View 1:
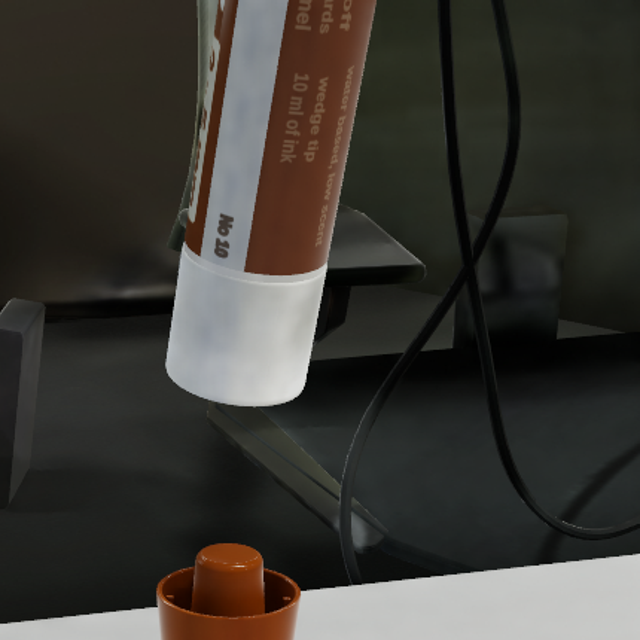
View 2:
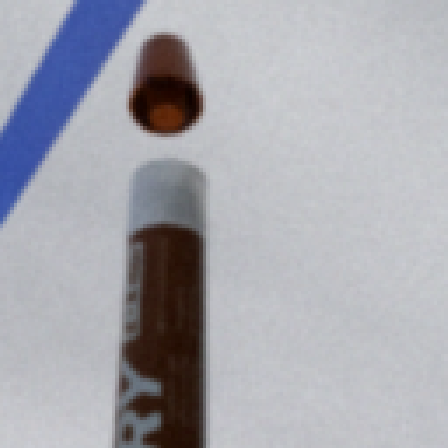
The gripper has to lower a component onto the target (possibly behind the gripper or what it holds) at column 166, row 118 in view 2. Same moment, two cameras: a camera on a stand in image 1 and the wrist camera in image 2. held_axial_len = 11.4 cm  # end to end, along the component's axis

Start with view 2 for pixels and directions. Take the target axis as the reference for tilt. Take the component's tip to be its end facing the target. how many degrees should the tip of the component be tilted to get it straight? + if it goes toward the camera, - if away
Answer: -11°
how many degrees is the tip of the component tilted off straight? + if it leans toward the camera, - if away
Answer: +11°
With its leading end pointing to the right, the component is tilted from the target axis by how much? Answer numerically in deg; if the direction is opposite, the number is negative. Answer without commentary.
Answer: +3
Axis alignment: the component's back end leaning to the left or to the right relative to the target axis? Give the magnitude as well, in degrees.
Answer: left, 3 degrees
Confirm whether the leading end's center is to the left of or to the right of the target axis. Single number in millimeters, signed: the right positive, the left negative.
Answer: +0.2
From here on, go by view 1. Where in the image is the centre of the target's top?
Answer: (229, 553)
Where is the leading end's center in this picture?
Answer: (234, 375)
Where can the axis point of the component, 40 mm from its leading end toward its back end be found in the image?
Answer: (287, 61)
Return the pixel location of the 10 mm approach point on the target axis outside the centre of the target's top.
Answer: (231, 481)
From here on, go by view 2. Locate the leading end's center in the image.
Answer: (169, 182)
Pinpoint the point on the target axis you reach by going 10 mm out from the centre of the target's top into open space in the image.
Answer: (167, 143)
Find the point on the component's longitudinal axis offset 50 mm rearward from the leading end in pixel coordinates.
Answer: (162, 391)
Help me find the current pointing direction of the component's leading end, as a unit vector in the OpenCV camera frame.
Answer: [0.02, -0.86, 0.51]
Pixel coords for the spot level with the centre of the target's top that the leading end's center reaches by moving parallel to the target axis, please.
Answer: (167, 118)
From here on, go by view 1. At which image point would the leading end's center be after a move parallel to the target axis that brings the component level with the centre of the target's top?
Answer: (229, 552)
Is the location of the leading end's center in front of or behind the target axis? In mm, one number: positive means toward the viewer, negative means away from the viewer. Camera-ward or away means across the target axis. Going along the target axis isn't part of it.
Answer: -0.2
